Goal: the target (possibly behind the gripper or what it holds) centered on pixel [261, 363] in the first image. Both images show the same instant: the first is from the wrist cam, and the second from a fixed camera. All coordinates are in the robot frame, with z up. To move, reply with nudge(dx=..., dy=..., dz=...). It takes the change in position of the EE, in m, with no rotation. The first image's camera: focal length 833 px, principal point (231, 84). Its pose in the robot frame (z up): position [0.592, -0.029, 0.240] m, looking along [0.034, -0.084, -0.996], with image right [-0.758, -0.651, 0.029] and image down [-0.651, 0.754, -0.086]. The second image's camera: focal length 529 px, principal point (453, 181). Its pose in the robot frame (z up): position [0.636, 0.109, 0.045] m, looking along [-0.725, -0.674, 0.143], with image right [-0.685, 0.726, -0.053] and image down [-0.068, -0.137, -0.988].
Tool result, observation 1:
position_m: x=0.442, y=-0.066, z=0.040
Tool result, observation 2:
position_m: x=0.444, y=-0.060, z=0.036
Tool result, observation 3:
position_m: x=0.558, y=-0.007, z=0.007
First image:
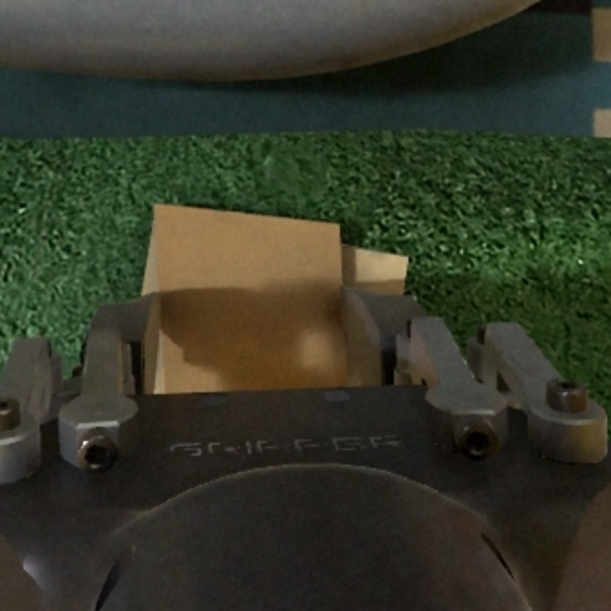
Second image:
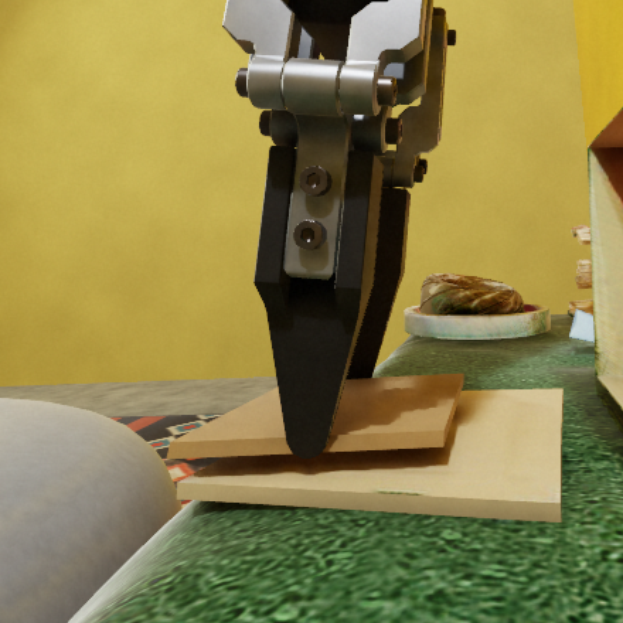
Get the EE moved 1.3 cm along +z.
nudge(dx=0.000, dy=0.000, dz=0.013)
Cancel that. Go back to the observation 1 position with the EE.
nudge(dx=-0.116, dy=-0.059, dz=0.033)
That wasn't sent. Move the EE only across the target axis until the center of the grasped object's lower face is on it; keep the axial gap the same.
nudge(dx=-0.013, dy=0.010, dz=0.000)
